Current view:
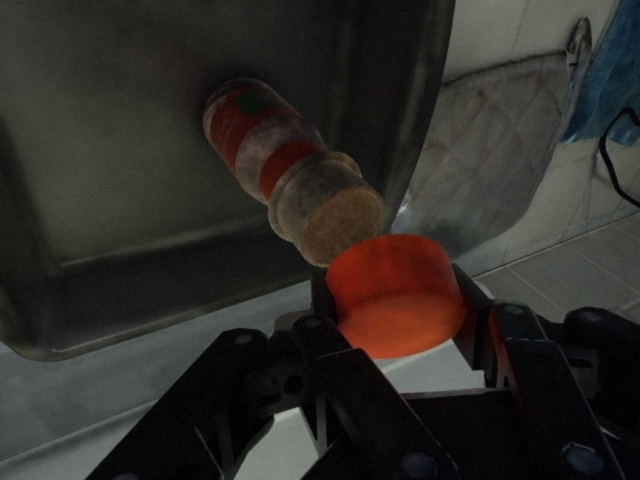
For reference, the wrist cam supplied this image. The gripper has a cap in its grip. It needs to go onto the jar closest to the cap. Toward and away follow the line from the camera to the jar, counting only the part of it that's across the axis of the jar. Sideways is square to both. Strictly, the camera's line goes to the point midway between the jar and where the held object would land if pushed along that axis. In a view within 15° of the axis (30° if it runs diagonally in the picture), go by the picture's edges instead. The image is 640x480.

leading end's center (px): (386, 273)
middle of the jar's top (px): (344, 229)
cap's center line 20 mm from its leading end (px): (398, 323)
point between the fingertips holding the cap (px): (382, 290)
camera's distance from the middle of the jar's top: 17.9 cm
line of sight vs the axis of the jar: 50 deg
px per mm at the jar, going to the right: 2.6
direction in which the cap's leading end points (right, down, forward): [-0.10, -0.77, 0.63]
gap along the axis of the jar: 28 mm
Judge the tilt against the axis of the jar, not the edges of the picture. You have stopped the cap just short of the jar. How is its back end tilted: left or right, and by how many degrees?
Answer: Left, 25°
